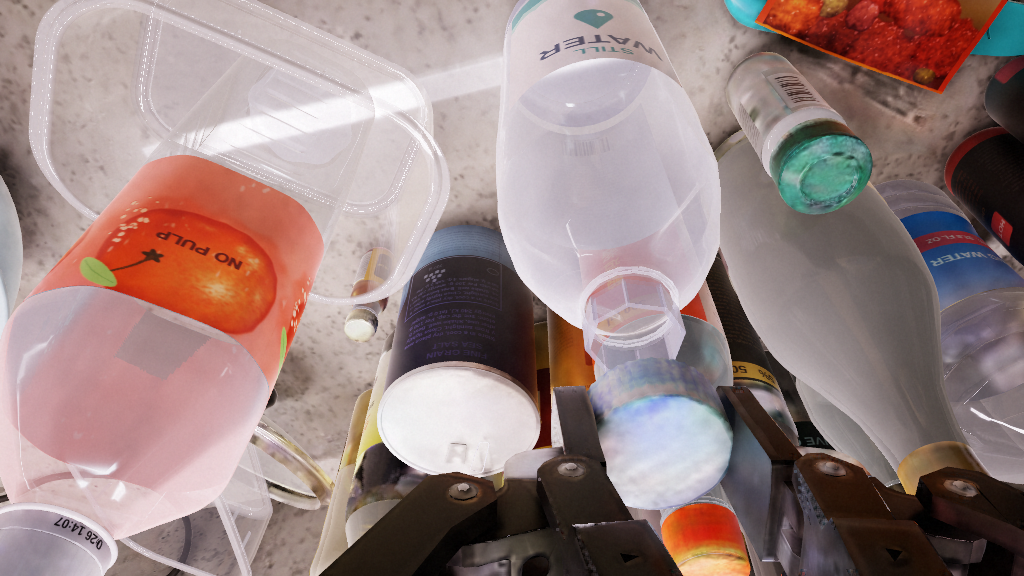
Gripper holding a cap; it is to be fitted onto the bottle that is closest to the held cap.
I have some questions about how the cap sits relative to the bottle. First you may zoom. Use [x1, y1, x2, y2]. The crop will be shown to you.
[450, 170, 820, 540]
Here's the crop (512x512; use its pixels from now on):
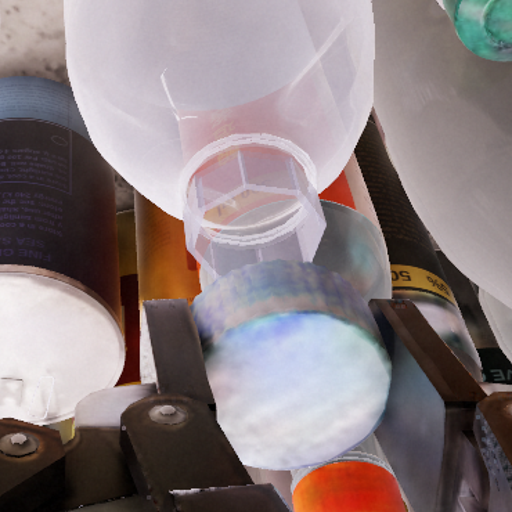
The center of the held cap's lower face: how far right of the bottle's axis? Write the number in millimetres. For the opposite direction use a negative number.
-0.3
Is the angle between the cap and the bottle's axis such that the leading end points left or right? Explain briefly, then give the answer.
Leading end at [274, 340]
10 mm back along its center line: [285, 378]
If it were straight, that would be at [283, 386]
The difference has a component of 3.0 px right
At about 6.32 px/mm, that's 3.0 / 6.32 = 0.5 mm
Its rear end leans asin(0.5 / 10) = 3° that way, so its leading end points left
Answer: Left
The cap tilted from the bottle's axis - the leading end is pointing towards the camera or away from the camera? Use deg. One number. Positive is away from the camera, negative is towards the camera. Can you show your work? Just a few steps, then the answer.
Leading end at [274, 340]
10 mm back along its center line: [285, 378]
If it were straight, that would be at [283, 386]
The difference has a component of 6.8 px towards the camera
At about 4.09 px/mm, that's 6.8 / 4.09 = 1.7 mm
Its rear end leans asin(1.7 / 10) = 10° that way, so its leading end points away from the camera
Answer: 10
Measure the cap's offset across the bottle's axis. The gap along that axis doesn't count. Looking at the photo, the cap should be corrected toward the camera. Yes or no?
No
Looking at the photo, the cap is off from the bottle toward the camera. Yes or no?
Yes
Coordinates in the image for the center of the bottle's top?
[255, 236]
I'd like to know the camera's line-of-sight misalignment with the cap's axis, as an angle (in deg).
39
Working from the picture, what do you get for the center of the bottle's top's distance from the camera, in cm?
19.9 cm
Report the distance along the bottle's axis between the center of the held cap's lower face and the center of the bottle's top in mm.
33.1 mm
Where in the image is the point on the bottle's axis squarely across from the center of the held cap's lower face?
[281, 364]
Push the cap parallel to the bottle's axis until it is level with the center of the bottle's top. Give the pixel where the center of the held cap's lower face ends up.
[249, 213]
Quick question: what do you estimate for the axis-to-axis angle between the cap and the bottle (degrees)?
10
